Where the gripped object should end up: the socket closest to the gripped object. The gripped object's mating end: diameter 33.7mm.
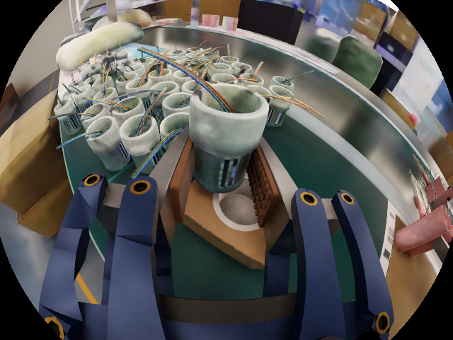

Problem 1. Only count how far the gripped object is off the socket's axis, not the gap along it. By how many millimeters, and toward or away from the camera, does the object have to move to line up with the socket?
9.3 mm toward the camera.
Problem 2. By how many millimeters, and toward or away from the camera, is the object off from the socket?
9.3 mm away from the camera.
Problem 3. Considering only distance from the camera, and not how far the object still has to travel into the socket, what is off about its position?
It is too far from the camera
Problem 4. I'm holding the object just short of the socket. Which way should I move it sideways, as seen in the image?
Right.
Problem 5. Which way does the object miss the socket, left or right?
left
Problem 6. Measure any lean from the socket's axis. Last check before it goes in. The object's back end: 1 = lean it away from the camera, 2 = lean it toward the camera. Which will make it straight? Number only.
2
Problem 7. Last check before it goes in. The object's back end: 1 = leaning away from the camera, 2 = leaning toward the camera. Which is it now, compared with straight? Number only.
1
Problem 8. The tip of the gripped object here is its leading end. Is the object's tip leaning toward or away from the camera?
It's leaning toward the camera.
